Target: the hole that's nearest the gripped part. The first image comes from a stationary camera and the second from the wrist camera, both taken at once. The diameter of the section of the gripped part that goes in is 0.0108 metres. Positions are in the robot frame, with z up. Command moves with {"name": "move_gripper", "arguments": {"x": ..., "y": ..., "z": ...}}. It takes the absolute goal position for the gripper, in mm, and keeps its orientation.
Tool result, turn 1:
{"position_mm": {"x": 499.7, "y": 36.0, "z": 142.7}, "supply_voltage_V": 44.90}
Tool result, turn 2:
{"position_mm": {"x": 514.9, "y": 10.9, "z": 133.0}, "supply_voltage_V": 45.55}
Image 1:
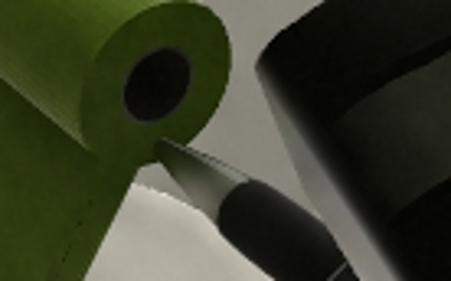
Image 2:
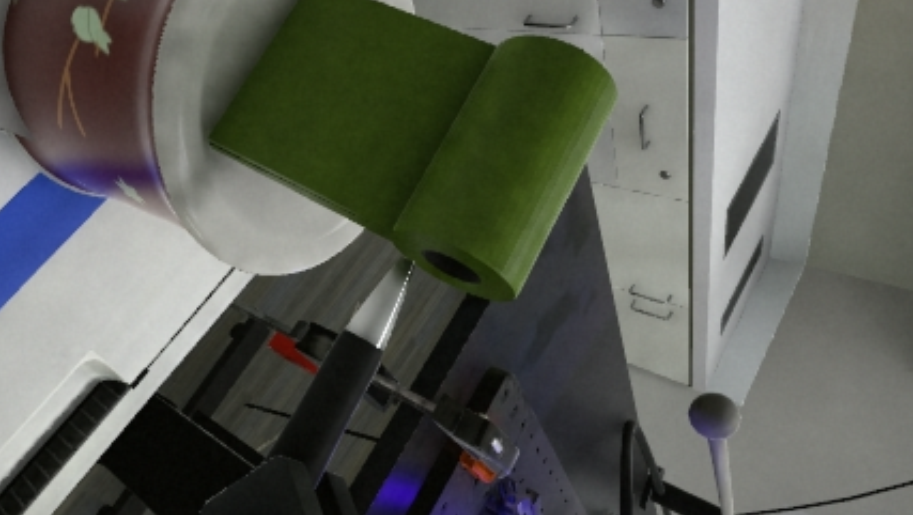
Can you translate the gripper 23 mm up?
{"name": "move_gripper", "arguments": {"x": 514.9, "y": 10.9, "z": 156.0}}
